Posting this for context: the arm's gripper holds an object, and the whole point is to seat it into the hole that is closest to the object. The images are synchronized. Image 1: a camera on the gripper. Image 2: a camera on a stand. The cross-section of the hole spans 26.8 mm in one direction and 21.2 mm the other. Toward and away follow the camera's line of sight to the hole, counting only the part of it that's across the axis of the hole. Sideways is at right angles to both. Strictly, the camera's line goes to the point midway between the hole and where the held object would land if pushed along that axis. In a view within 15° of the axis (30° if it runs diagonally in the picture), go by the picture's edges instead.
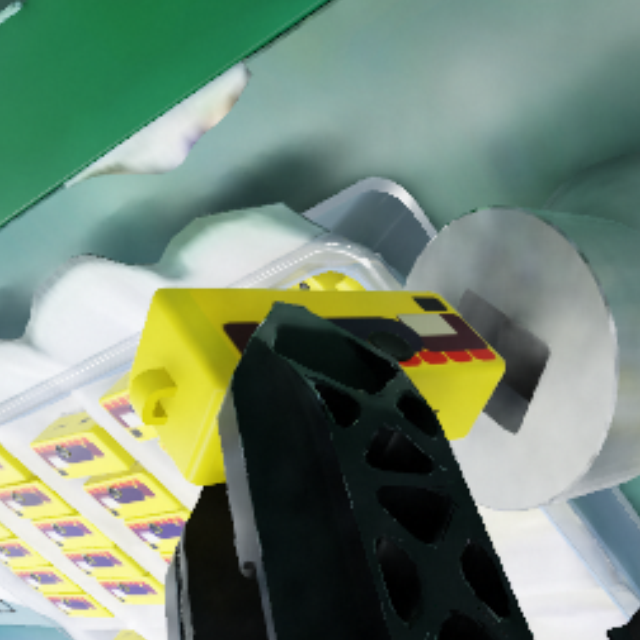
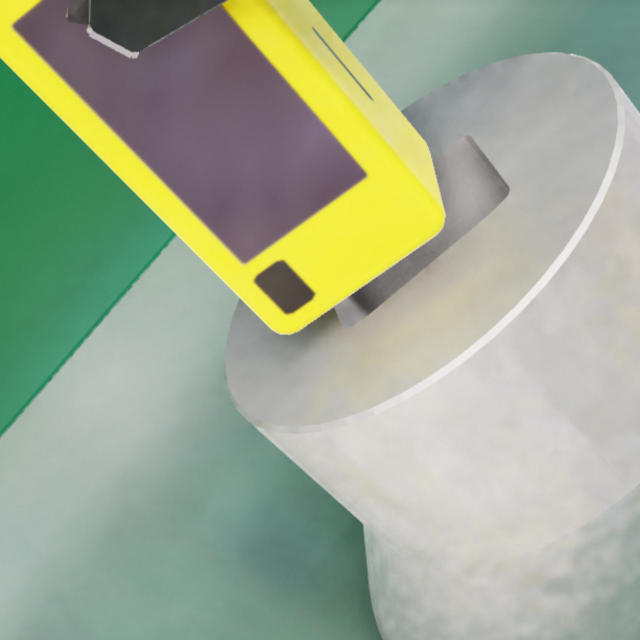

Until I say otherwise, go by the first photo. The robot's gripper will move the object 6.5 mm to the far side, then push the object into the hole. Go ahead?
No. That move goes the wrong way. Roll the object 9° counterclockwise, as seen from its rear end. Move the object 6.5 mm to the near side. Then push it straight in.
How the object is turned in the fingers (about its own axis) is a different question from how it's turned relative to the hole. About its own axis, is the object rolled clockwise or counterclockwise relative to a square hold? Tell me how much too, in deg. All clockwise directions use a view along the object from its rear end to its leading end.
0°
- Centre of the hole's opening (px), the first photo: (490, 361)
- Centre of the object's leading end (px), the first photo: (454, 364)
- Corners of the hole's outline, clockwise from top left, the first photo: (465, 286), (552, 348), (515, 439), (435, 372)
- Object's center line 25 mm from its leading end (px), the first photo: (358, 371)
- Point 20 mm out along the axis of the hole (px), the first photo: (416, 367)
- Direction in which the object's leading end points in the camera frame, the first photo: [0.65, -0.08, 0.76]
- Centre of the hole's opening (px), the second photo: (408, 229)
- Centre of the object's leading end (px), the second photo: (361, 246)
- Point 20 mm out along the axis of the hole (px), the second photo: (308, 119)
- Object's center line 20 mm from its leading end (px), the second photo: (258, 132)
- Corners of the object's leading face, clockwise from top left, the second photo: (280, 262), (434, 153), (453, 228), (285, 345)
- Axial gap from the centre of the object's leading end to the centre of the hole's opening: 4.1 mm
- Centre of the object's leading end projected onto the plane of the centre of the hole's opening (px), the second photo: (382, 268)
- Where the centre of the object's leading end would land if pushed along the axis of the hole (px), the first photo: (468, 362)
